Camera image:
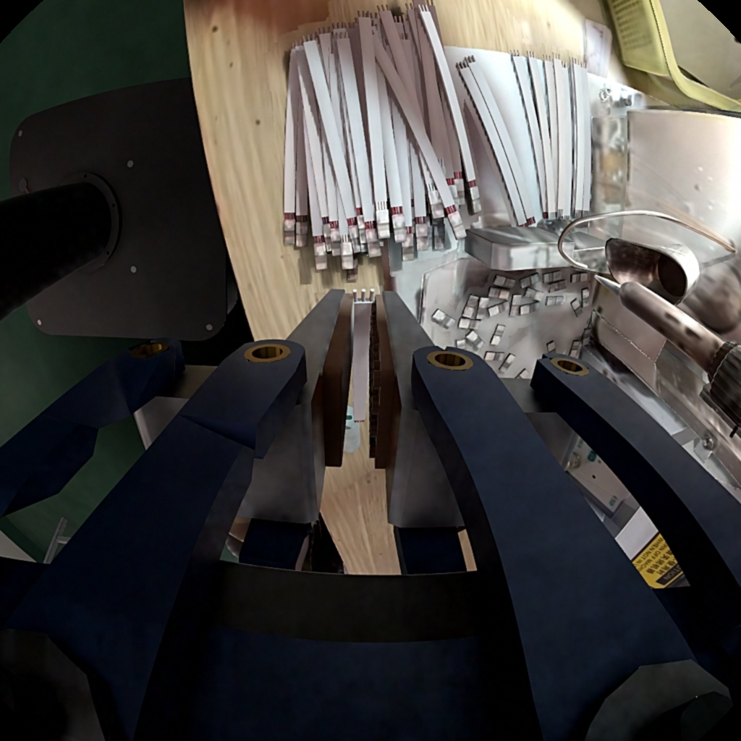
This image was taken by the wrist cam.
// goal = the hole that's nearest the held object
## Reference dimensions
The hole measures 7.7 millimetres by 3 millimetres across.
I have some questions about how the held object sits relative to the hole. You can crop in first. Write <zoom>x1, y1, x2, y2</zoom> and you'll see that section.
<zoom>310, 370, 410, 470</zoom>
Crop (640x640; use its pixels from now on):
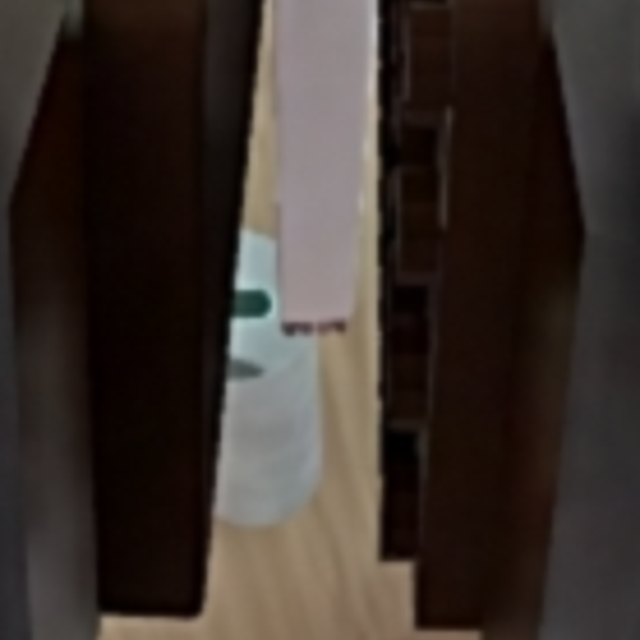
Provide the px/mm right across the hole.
10.2
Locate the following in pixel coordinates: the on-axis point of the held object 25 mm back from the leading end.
(318,226)
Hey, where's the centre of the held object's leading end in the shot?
(315,328)
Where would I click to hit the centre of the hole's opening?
(232,304)
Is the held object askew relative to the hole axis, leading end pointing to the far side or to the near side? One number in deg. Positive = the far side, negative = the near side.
2
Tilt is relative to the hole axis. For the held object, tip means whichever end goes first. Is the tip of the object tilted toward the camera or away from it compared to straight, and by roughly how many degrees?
Away from the camera, 2°
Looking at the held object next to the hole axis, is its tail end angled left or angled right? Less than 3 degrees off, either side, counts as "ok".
ok
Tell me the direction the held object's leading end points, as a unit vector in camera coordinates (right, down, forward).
[-0.04, 0.45, 0.89]
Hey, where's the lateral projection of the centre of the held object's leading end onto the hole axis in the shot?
(223,232)
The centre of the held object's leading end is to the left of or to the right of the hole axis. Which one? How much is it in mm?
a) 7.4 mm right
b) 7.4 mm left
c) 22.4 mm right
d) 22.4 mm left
a
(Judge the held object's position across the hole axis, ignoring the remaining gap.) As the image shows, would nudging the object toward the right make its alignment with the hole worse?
Yes
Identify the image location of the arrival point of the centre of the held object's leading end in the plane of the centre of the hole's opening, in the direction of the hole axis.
(317,394)
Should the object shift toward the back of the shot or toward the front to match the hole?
Toward the back
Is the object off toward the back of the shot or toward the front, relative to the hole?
Toward the front
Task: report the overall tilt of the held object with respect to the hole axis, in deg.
3
